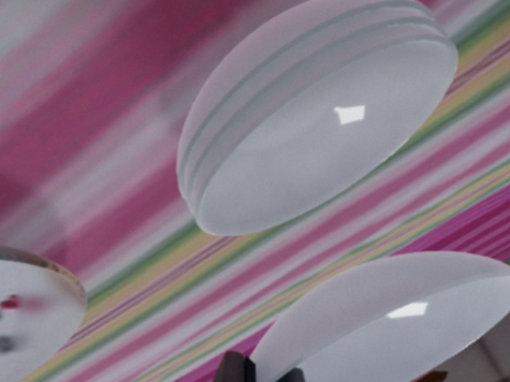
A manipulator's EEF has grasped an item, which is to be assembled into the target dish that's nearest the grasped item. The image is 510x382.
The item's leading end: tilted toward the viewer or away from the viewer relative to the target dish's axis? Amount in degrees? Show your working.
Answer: If it were straight, the item would be seen about 83° from end-on
It's seen about 70° from end-on
Its back end leans 83 - 70 = 13° toward the viewer, so its leading end points away from the viewer
Final answer: 13° away
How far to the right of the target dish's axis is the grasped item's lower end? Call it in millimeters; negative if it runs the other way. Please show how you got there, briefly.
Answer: Leading end at [340, 304], target dish at [323, 154]
Gap along the axis ≈ 38.2 mm
Pushed straight in, it lands at [272, 186]
Its miss has a component of 60.1 px to the left
Scale that way ≈ 3.76 px/mm
Offset = 60.1 / 3.76 = 16.0 mm
Final answer: -16.0
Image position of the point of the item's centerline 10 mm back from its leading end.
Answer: [358, 336]
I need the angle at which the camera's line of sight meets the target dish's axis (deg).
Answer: 70
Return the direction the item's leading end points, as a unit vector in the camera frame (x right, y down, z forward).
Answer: [-0.39, -0.84, 0.38]
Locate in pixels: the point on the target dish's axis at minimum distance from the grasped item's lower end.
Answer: [395, 274]
